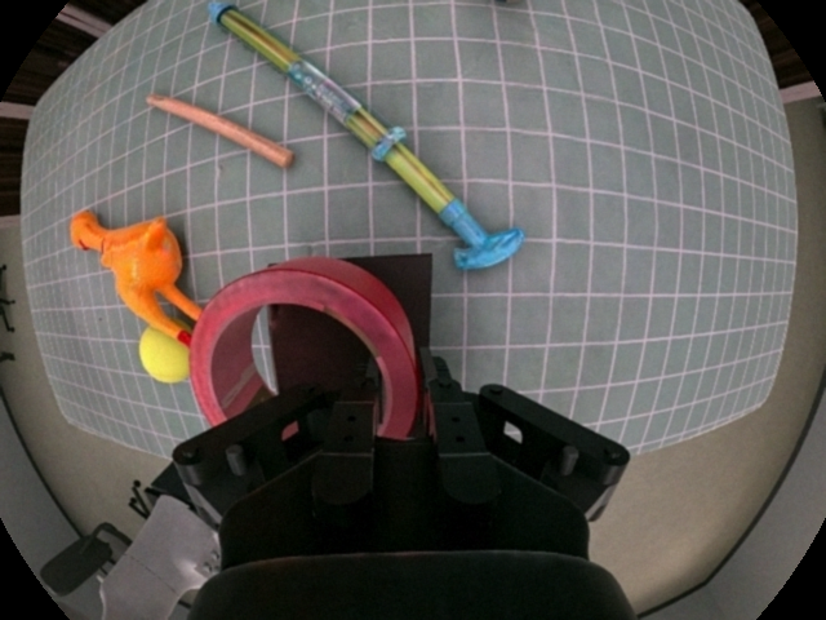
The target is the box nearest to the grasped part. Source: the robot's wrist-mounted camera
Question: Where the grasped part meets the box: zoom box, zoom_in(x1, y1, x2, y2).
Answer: zoom_in(210, 100, 580, 470)
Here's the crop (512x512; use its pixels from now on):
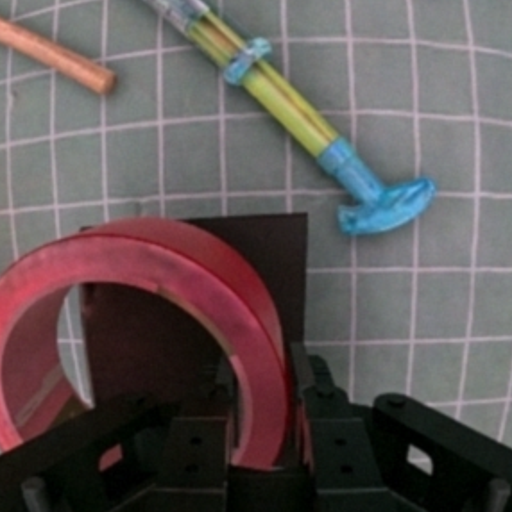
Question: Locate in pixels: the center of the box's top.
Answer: [186, 354]
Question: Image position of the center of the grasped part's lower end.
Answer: [148, 351]
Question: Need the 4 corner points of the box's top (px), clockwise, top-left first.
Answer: [71, 218], [309, 218], [298, 471], [99, 453]
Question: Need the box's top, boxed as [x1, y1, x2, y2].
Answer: [71, 218, 309, 471]
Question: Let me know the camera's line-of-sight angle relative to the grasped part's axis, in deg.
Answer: 28
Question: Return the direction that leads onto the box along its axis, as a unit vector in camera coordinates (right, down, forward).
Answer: [0.04, -0.24, 0.97]
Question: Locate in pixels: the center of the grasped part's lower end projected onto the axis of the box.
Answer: [177, 367]
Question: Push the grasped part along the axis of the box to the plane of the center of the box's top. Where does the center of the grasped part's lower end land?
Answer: [158, 339]
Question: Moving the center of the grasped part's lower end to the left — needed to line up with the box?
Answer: No
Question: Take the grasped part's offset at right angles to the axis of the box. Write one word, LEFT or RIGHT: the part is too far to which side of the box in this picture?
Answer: LEFT
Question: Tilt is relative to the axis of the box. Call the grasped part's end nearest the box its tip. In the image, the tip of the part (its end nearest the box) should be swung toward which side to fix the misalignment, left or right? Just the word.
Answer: right
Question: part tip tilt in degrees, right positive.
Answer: -6
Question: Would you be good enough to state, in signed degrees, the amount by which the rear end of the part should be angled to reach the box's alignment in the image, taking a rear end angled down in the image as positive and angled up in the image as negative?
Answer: -2°
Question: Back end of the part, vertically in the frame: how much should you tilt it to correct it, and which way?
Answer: 2°, up
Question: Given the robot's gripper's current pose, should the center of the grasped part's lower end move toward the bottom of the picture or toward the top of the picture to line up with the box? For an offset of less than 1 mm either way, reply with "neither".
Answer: Down
